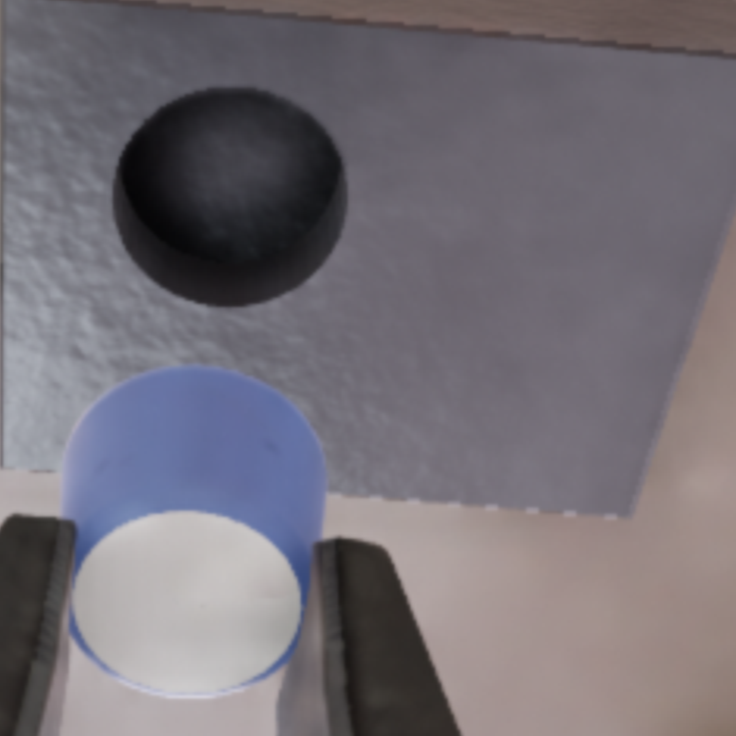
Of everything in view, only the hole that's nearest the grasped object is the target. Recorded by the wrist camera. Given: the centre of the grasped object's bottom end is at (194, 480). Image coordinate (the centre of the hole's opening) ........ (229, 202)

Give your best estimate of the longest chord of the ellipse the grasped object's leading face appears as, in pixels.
265

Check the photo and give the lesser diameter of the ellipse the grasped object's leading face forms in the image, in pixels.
223

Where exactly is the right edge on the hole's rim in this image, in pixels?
(347, 204)

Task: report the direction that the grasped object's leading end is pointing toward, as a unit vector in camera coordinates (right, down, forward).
[0.04, -0.56, 0.83]

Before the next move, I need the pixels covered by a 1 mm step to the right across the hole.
11.2

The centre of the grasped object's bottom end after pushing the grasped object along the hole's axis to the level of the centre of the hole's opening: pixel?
(201, 279)

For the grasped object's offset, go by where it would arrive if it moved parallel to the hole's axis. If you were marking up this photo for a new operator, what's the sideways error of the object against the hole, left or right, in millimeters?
Left, 2 mm

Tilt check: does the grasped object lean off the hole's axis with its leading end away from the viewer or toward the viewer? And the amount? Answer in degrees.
3° away

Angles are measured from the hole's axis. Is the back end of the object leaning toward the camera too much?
Yes

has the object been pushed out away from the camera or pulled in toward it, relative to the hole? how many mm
pushed out away from the camera, 8 mm

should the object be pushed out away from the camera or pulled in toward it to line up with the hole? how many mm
pulled in toward the camera, 8 mm

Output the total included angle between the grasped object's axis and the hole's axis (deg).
3
